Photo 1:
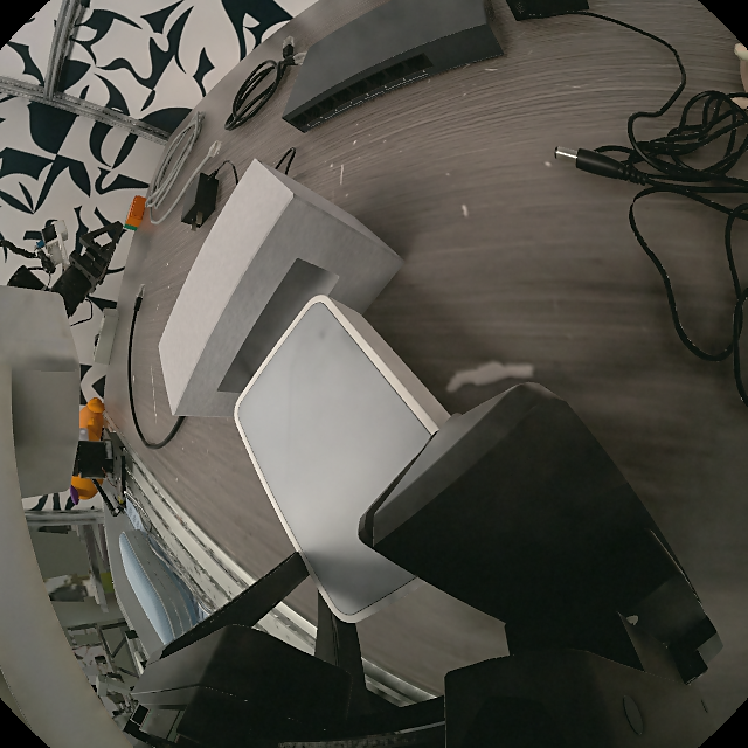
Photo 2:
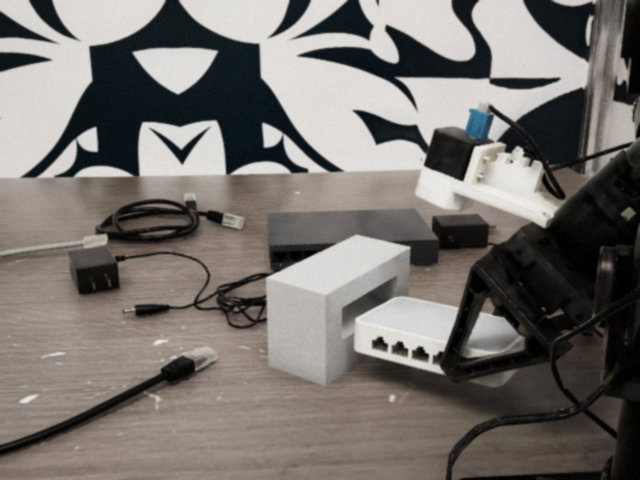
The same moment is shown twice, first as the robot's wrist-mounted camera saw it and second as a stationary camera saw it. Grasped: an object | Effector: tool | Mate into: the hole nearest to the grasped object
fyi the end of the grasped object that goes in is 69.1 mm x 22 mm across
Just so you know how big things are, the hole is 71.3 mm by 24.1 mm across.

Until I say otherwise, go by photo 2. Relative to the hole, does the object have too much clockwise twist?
Yes.

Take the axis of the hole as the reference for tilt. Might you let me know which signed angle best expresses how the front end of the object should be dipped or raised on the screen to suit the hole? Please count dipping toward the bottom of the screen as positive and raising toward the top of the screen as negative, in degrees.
-3°

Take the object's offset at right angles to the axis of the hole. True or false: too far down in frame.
True

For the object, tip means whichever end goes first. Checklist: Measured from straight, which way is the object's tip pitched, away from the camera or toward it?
The tip is pitched 2° toward the camera.

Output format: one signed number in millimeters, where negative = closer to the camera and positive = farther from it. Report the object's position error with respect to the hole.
-0.8

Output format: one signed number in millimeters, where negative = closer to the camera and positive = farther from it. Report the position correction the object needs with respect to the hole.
0.8
